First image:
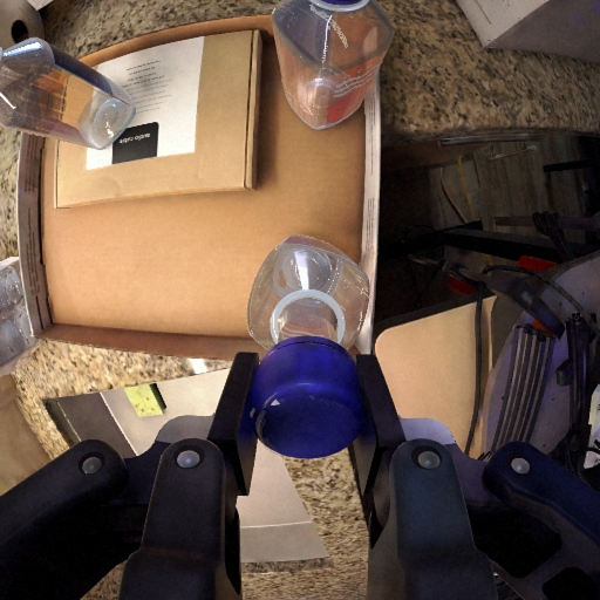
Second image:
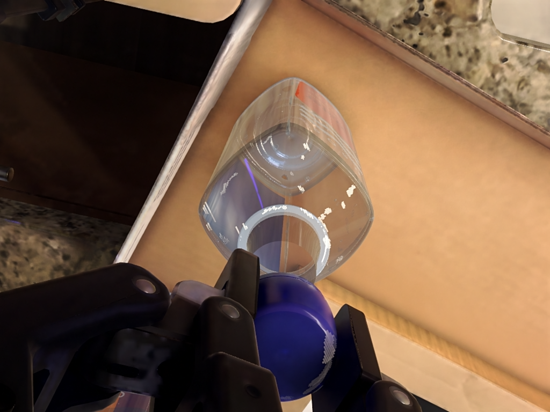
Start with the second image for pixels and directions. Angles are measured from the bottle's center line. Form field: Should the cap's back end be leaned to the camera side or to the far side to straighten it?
The back end should be leaned 8° to the far side.
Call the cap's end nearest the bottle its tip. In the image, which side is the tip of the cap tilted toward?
Left
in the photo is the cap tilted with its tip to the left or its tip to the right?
left
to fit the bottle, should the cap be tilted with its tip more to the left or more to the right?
right
